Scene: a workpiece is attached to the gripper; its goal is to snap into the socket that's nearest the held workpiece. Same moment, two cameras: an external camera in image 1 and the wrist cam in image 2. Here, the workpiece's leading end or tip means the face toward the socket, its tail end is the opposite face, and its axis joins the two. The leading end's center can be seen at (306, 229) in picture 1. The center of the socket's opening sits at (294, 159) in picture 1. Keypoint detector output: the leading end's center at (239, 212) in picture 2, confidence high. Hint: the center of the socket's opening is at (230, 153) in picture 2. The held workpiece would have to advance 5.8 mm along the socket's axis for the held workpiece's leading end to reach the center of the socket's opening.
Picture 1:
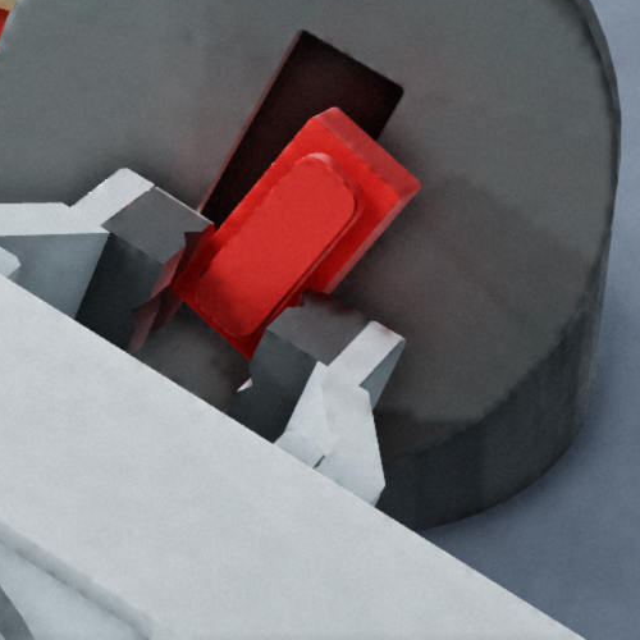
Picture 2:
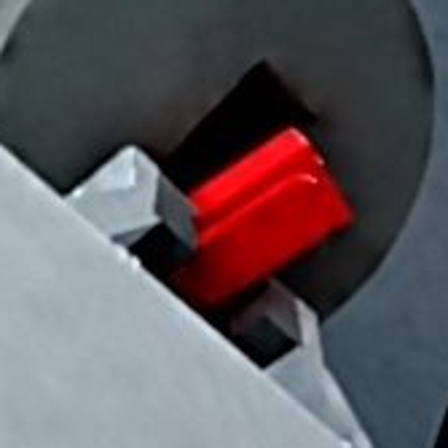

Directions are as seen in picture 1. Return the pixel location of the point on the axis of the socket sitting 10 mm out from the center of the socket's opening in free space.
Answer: (284, 168)
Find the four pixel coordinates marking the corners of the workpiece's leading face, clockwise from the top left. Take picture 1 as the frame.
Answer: (334, 104), (423, 184), (279, 352), (193, 273)
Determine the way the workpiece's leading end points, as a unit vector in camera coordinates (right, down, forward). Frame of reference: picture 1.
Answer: [0.26, -0.18, 0.95]
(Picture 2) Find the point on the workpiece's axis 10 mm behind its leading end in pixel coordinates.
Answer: (253, 233)
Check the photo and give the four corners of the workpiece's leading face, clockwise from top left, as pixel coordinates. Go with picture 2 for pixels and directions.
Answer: (140, 227), (292, 126), (335, 197), (189, 294)
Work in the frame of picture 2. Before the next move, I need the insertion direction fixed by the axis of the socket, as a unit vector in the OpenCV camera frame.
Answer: [-0.40, -0.34, 0.85]
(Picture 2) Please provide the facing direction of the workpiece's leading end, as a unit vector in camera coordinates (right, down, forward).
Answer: [-0.23, -0.34, 0.91]
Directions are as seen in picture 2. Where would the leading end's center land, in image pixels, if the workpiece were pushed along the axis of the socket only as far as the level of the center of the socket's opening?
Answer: (227, 201)
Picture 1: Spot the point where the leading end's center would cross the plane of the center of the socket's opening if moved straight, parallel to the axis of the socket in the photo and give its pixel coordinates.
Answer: (312, 224)
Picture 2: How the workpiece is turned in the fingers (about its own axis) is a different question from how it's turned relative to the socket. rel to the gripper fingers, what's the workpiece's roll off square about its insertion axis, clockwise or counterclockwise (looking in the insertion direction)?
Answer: clockwise
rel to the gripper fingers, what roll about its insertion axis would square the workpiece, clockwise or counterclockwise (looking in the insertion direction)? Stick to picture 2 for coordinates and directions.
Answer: counterclockwise
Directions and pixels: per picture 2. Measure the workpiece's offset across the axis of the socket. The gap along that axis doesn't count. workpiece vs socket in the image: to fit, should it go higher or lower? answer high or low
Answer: high
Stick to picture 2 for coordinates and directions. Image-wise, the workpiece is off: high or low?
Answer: Low
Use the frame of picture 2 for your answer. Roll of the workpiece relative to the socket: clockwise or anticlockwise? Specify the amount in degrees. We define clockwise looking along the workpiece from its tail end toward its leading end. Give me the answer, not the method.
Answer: 11° clockwise
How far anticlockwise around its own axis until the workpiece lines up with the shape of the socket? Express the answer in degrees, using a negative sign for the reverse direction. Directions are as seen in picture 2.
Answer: 11
